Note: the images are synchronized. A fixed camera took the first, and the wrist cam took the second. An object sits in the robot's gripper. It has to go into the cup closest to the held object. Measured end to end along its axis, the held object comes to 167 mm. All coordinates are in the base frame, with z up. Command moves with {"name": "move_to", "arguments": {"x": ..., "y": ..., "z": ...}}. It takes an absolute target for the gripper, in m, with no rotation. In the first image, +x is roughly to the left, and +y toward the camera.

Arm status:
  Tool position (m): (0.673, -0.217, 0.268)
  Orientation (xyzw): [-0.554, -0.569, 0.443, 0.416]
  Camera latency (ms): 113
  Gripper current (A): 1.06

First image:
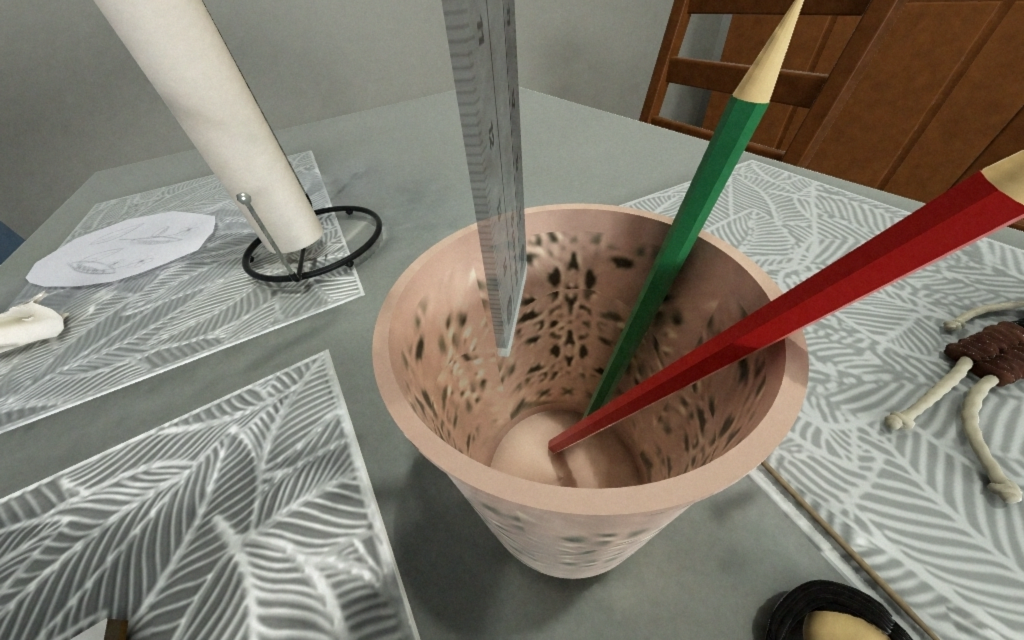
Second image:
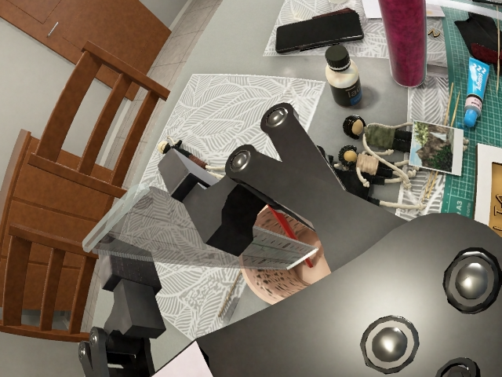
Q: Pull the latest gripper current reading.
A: 1.06 A
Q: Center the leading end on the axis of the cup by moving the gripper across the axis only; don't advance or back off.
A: {"name": "move_to", "arguments": {"x": 0.660, "y": -0.222, "z": 0.268}}
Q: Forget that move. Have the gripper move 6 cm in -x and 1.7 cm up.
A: {"name": "move_to", "arguments": {"x": 0.613, "y": -0.217, "z": 0.285}}
